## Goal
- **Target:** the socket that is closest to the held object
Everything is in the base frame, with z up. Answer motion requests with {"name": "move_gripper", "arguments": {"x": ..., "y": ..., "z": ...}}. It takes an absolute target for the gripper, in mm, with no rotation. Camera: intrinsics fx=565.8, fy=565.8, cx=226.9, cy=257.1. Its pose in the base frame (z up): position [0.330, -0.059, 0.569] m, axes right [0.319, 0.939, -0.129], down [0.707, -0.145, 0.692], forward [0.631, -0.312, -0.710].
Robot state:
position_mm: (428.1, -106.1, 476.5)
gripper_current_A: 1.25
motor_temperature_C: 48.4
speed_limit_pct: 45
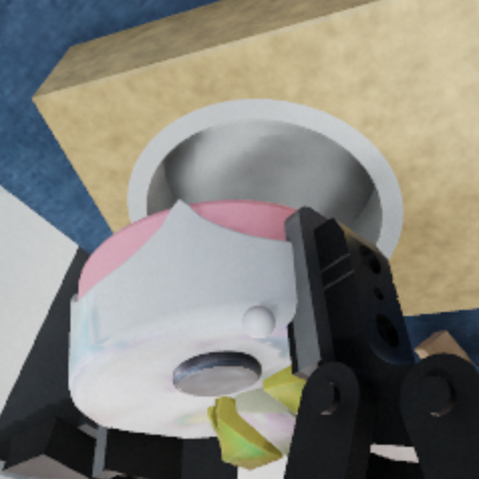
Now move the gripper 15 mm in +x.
{"name": "move_gripper", "arguments": {"x": 443.1, "y": -106.1, "z": 476.5}}
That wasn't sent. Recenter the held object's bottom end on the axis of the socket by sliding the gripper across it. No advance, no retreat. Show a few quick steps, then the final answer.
Now at (428.1, -106.1, 476.5)
Move by (10.5, 6.4, 0.0)
x: 428.1 + 10.5 = 438.6
y: -106.1 + 6.4 = -99.7
z: 476.5 + 0.0 = 476.5
Answer: {"name": "move_gripper", "arguments": {"x": 438.6, "y": -99.7, "z": 476.5}}
